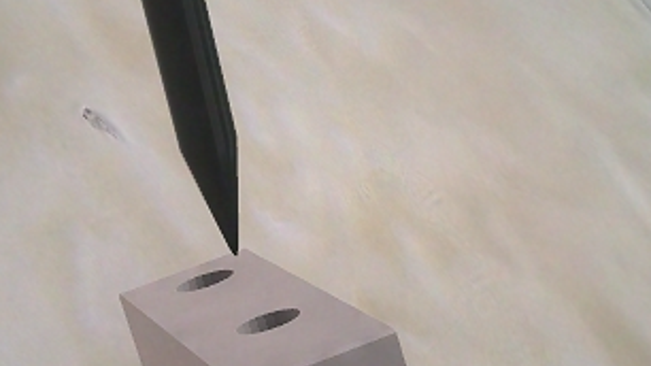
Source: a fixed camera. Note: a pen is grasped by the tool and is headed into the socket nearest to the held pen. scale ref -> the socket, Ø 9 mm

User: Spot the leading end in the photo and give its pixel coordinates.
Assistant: (236, 256)

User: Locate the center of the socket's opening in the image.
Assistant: (268, 321)

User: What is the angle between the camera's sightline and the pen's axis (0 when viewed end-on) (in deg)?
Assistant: 76°

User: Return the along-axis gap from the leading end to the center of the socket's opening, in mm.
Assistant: 7.8 mm

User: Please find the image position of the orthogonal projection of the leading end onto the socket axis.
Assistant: (250, 267)

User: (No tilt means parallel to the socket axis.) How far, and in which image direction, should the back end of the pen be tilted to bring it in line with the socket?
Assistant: 4° to the left

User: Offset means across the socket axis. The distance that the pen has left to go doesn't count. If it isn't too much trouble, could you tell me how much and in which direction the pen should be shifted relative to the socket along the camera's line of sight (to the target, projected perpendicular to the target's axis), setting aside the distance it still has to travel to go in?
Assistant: 9.3 mm toward the camera

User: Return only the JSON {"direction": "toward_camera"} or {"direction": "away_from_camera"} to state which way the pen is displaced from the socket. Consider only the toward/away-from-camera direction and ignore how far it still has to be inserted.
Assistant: {"direction": "away_from_camera"}
